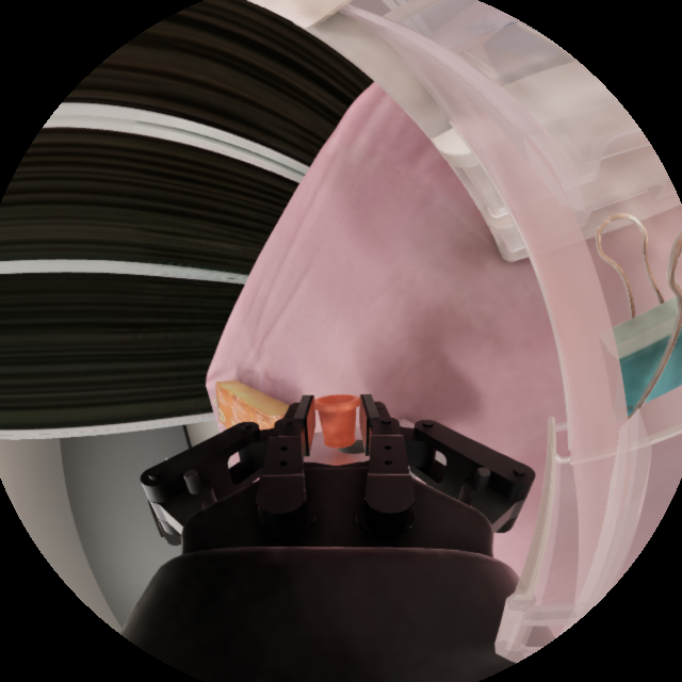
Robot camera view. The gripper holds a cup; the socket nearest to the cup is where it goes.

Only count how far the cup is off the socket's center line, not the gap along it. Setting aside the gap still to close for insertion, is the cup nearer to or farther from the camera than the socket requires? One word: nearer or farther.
nearer
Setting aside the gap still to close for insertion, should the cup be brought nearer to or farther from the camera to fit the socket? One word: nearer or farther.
farther
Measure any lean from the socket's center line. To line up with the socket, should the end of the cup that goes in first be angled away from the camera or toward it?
toward
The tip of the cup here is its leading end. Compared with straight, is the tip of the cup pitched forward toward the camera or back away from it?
The tip is pitched back away from the camera.
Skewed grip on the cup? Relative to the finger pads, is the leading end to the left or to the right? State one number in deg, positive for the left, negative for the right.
-4
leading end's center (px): (339, 441)
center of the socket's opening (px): (357, 446)
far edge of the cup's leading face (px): (339, 436)
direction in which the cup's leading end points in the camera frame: [0.07, 1.00, 0.00]
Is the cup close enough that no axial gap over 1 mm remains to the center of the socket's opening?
no
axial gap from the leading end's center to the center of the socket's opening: 6.3 mm
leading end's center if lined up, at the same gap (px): (356, 437)
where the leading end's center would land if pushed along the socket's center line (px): (340, 450)
